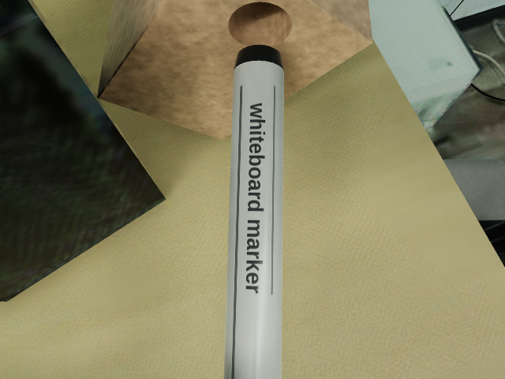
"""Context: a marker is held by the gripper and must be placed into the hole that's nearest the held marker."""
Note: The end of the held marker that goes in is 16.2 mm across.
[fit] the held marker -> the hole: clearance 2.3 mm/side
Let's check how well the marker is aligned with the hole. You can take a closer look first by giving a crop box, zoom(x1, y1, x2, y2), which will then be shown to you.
zoom(100, 0, 400, 300)
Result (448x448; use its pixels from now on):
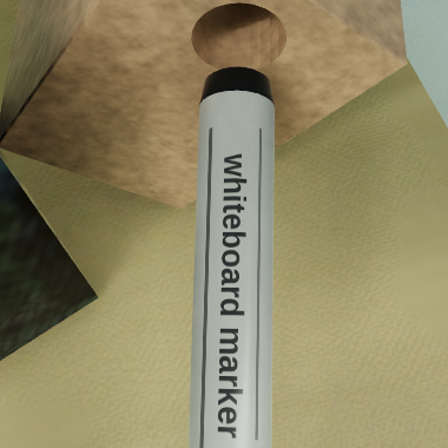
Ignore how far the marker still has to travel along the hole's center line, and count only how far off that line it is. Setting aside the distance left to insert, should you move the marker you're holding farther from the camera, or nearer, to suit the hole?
Nearer
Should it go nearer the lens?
Yes
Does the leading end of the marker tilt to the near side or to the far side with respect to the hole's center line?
near side
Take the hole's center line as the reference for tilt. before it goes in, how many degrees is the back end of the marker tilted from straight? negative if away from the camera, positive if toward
-9°
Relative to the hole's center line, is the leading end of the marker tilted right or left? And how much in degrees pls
right, 1 degree
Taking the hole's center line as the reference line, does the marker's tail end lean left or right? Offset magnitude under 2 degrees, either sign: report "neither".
neither
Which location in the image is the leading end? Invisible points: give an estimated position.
[237, 81]
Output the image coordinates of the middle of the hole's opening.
[238, 40]
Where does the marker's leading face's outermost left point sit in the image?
[203, 80]
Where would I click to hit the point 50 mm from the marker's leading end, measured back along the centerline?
[232, 309]
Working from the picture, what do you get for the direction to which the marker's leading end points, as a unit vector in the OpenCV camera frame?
[0.02, -0.98, 0.18]
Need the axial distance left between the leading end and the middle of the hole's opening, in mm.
9.4 mm
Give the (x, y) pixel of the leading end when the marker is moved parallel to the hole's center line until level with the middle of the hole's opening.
[237, 46]
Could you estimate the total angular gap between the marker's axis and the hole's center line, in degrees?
9 degrees
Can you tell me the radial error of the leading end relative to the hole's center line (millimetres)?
1.8 mm
